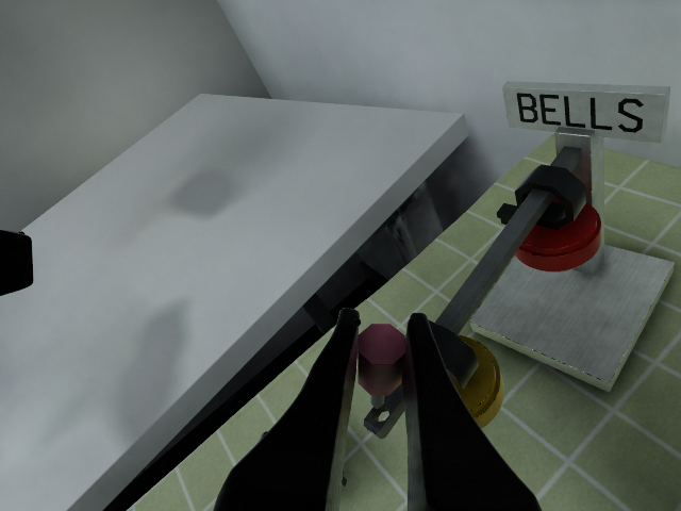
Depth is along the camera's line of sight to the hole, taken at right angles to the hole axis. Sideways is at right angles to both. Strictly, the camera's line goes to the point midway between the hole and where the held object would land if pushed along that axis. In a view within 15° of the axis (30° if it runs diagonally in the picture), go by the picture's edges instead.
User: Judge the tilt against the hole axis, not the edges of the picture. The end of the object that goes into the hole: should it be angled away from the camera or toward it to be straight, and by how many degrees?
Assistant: Toward the camera, 14°

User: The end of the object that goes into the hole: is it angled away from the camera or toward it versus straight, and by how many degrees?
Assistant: Away from the camera, 14°

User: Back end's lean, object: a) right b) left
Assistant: a
